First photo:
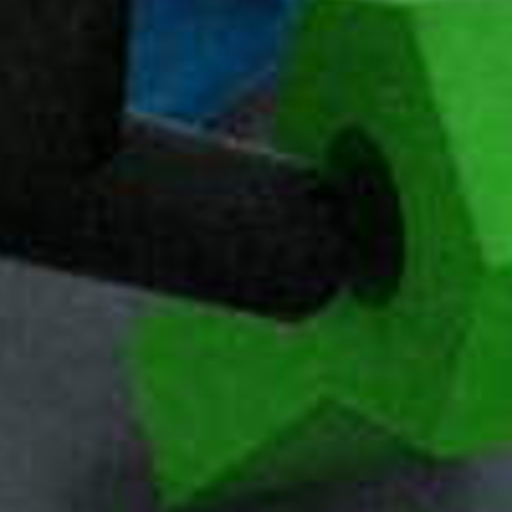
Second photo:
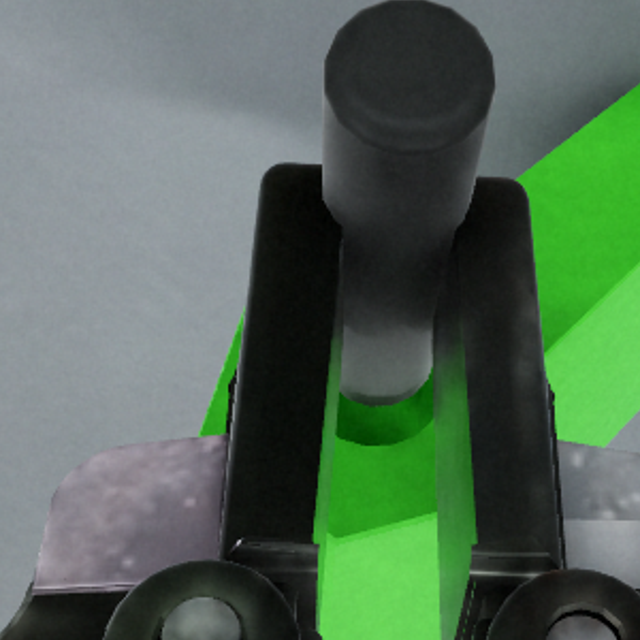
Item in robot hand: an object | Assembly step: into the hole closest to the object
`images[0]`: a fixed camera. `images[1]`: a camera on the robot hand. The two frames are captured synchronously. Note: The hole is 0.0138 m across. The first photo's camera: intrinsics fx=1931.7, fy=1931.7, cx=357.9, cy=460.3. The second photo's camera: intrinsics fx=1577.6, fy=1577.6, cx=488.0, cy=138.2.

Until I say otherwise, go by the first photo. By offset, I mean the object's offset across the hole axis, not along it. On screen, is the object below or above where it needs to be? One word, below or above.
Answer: below
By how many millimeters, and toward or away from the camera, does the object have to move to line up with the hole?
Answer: 1.4 mm toward the camera.
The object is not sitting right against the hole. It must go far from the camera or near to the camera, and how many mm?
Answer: Near to the camera, by 1.4 mm.
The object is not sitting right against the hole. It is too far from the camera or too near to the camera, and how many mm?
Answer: Too far from the camera, by 1.4 mm.
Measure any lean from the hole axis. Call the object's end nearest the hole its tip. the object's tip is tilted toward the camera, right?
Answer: no
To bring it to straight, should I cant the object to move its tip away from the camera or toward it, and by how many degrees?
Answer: Tip toward the camera, 15°
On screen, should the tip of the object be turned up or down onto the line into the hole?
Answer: up
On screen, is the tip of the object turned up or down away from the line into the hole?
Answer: down
